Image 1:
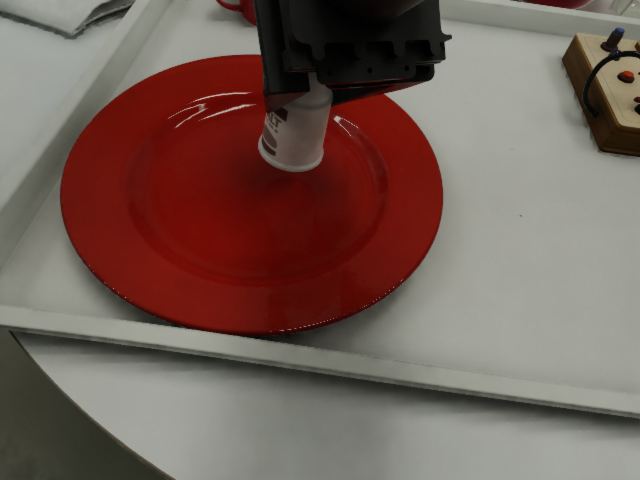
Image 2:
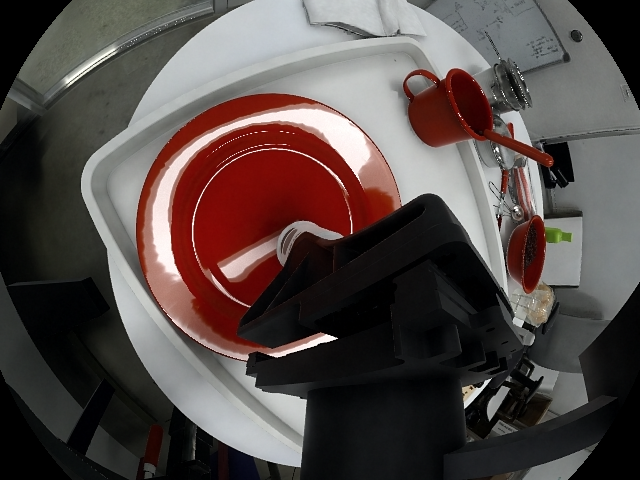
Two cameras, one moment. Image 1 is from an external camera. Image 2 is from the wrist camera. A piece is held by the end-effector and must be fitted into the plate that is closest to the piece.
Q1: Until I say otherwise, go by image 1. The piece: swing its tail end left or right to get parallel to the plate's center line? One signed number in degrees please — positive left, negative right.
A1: +7
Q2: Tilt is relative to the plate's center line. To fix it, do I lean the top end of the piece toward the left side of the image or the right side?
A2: Left side
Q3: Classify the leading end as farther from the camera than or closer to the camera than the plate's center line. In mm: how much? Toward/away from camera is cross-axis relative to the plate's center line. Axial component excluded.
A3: 11.1 mm farther
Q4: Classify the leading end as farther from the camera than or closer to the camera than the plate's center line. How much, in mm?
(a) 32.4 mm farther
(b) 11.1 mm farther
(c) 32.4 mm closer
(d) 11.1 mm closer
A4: b
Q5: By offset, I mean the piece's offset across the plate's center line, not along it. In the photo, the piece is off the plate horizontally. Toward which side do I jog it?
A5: The left side
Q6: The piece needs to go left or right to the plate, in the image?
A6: Left
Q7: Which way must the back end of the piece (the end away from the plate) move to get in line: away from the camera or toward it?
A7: Toward it
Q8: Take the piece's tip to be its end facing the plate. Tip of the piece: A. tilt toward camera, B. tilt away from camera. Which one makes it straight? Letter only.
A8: B
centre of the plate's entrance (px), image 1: (264, 169)
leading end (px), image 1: (290, 149)
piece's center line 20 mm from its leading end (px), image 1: (295, 126)
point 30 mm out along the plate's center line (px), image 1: (263, 135)
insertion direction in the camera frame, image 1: [-0.09, 0.60, 0.80]
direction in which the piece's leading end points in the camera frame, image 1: [-0.20, 0.62, 0.76]
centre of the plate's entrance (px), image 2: (277, 239)
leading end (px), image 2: (302, 247)
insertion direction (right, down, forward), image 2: [-0.33, -0.08, 0.94]
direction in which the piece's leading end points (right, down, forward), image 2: [-0.42, -0.15, 0.89]
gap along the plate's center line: 8.8 mm
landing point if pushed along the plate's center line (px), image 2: (299, 246)
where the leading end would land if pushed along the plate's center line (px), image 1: (290, 159)
